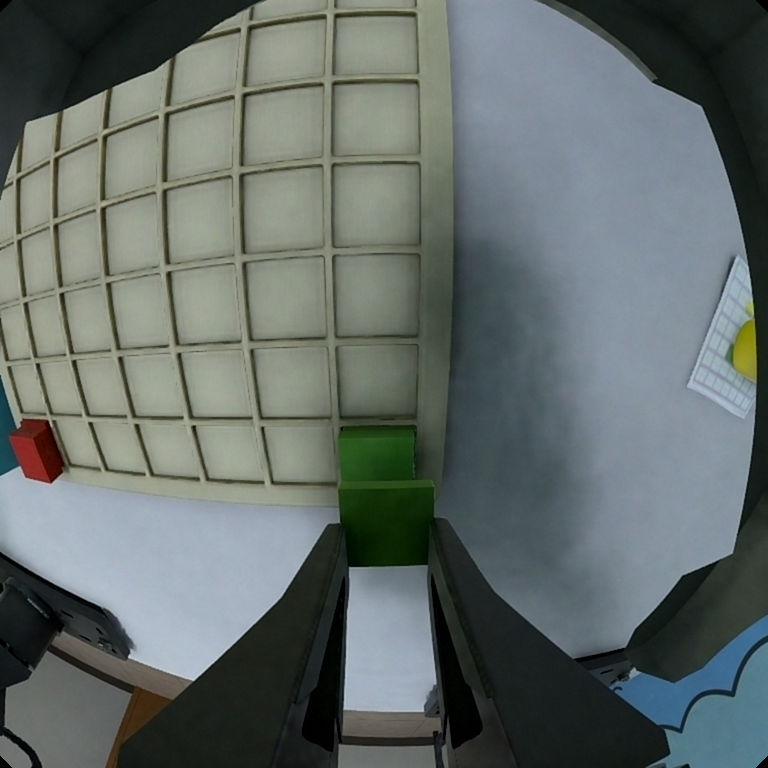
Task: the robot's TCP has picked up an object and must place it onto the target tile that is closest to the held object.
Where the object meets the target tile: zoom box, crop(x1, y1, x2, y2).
crop(300, 410, 500, 610)
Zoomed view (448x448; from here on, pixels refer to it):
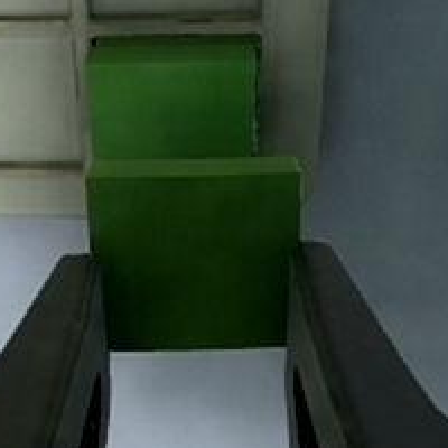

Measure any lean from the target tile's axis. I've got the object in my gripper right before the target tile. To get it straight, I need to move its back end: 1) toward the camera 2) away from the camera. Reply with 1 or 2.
2

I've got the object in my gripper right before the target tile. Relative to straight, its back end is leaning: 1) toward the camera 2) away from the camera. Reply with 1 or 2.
1

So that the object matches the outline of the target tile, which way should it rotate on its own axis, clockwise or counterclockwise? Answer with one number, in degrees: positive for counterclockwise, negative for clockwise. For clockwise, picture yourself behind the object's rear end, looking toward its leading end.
0

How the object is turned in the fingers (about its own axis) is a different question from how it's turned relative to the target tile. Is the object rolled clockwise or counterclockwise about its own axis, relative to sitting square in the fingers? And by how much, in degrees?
0°

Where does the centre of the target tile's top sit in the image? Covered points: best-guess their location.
(172, 134)

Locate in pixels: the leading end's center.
(194, 248)

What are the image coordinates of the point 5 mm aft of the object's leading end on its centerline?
(195, 267)

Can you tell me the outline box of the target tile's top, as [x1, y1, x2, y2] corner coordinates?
[82, 59, 257, 199]

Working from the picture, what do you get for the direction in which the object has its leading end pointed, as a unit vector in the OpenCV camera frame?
[-0.01, -0.13, 0.99]

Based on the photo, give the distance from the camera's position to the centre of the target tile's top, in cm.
12.6 cm

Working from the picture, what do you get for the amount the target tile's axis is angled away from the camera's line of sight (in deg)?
35

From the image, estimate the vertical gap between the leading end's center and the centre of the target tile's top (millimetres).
25.8

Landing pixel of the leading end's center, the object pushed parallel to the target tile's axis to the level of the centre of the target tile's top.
(190, 133)
